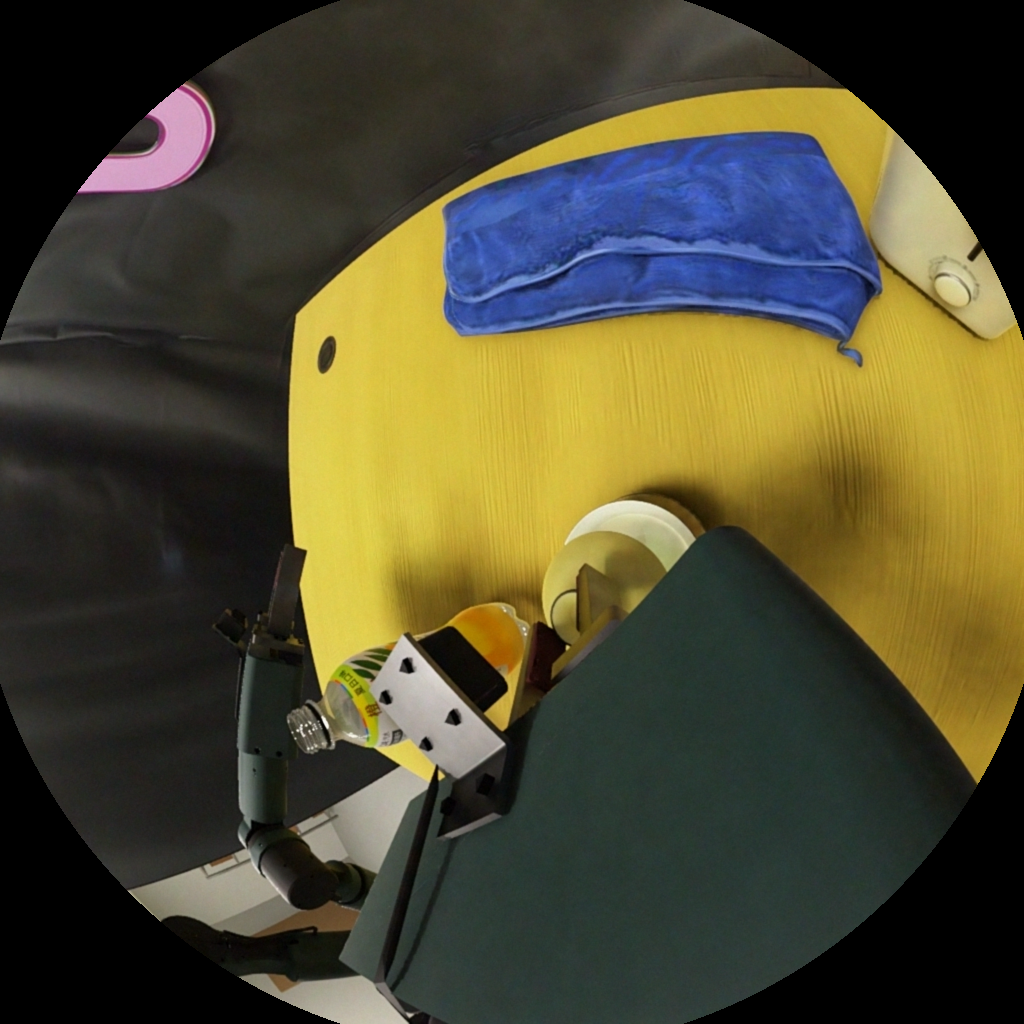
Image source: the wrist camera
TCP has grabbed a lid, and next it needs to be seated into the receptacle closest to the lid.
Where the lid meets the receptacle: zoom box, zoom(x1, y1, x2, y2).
zoom(490, 440, 770, 720)
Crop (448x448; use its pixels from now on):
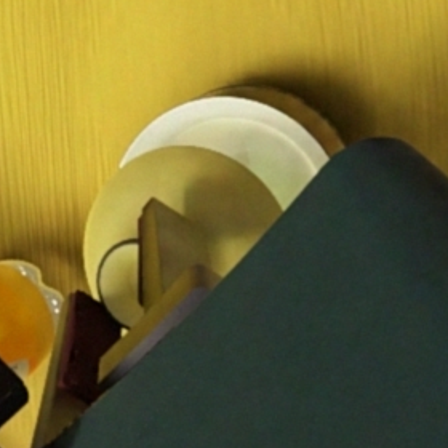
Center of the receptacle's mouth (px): x=222, y=224
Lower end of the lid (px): x=184, y=261
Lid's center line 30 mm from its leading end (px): x=139, y=287
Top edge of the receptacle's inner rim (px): x=228, y=101
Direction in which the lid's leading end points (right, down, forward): [0.62, -0.02, 0.79]
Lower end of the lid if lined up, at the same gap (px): x=198, y=245
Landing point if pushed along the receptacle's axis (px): x=209, y=239

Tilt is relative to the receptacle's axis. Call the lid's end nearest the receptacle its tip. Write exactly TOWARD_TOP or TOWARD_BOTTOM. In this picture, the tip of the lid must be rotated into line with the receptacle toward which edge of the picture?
TOWARD_TOP

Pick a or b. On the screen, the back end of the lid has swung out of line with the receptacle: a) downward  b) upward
b

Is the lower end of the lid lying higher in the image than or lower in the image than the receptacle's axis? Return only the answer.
Lower

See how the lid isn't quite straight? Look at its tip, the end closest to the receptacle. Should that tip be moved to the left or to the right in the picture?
Left

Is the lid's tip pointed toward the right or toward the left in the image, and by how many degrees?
Toward the right, 4°

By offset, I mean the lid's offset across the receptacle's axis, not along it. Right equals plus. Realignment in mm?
4.3 mm

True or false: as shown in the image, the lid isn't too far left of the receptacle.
False
